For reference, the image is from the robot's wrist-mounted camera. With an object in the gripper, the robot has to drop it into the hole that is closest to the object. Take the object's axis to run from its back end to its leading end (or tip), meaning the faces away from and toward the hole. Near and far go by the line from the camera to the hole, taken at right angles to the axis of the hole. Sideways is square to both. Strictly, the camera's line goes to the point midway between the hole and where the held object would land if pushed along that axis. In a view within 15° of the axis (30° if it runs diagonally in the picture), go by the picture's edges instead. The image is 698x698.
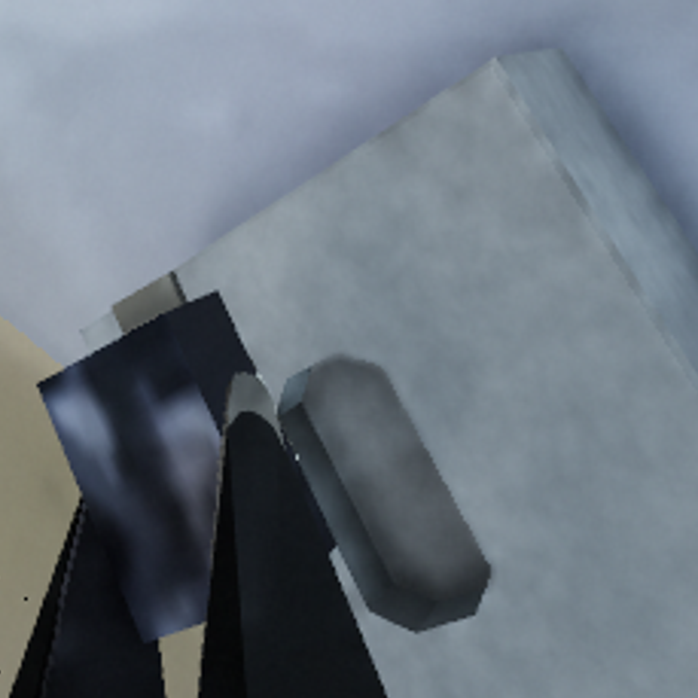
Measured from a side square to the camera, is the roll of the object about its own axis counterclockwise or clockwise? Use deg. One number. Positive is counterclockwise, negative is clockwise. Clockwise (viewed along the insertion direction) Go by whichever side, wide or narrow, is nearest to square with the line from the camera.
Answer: -7
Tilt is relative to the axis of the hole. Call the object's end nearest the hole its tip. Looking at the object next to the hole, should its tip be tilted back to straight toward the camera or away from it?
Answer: Its tip should be tilted back toward the camera.
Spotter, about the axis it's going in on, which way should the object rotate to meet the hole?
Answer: Counterclockwise
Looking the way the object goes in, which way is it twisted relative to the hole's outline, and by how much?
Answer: Clockwise, 2°
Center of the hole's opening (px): (375, 490)
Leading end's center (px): (225, 430)
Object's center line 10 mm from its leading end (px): (169, 469)
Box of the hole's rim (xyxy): [278, 356, 485, 631]
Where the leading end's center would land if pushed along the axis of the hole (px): (361, 341)
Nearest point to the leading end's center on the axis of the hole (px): (243, 618)
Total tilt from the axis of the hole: 3°
